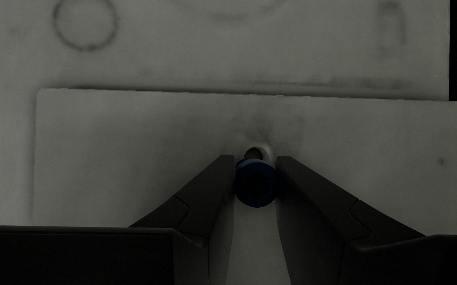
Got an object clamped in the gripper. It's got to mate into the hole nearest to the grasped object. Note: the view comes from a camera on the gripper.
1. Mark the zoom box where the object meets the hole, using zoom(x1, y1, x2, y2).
zoom(190, 110, 290, 210)
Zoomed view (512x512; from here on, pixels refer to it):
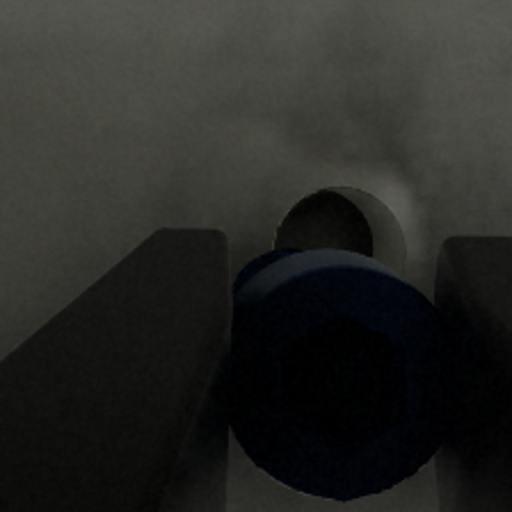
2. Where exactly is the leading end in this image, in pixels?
(286, 307)
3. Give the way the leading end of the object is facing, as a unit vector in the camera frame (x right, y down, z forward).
[-0.06, -0.07, 1.00]
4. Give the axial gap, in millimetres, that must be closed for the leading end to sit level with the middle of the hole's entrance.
Can't tell exactly when looking along the axis: roughly 0 to 8 mm. A side view would help.
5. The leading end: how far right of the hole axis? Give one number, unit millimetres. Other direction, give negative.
-3.8
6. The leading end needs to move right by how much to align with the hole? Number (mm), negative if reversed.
3.8
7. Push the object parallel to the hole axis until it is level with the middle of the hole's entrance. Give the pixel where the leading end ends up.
(283, 305)
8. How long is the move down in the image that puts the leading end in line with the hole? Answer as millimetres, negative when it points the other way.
-3.5
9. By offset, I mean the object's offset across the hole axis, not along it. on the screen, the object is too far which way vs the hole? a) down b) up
a
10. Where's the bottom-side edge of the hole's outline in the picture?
(339, 319)
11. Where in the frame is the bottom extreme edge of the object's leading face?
(286, 368)
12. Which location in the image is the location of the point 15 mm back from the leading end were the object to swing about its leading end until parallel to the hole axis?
(315, 322)
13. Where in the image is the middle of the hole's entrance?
(339, 253)
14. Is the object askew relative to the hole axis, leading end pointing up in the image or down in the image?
up
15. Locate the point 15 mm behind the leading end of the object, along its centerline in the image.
(313, 344)
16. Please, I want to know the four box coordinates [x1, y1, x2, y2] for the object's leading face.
[225, 246, 347, 368]
